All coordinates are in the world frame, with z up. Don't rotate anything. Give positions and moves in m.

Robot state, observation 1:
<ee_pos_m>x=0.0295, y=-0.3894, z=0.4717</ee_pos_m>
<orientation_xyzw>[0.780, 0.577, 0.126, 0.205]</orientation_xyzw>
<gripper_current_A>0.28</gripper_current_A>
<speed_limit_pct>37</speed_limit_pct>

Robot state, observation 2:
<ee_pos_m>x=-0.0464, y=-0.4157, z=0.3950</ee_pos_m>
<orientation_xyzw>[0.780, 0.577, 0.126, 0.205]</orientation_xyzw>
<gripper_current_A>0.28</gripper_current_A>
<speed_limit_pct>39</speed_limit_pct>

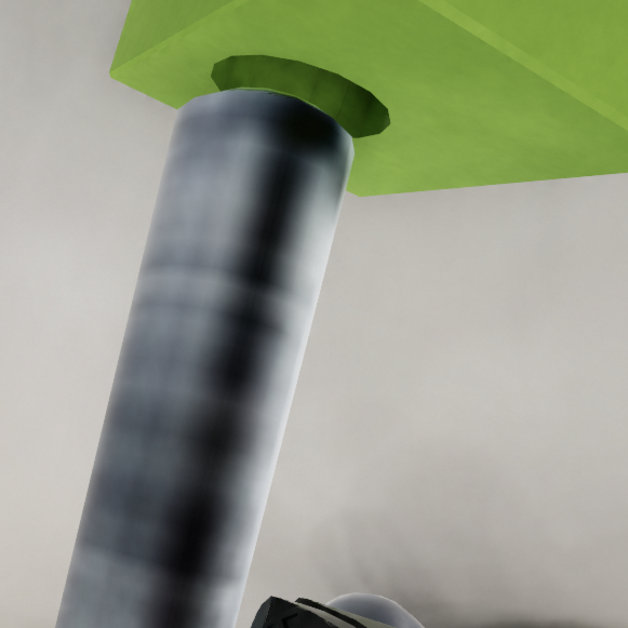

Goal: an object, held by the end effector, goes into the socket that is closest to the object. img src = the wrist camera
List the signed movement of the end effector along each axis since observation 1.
x=-0.0759, y=-0.0263, z=-0.0767
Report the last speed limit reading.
39%
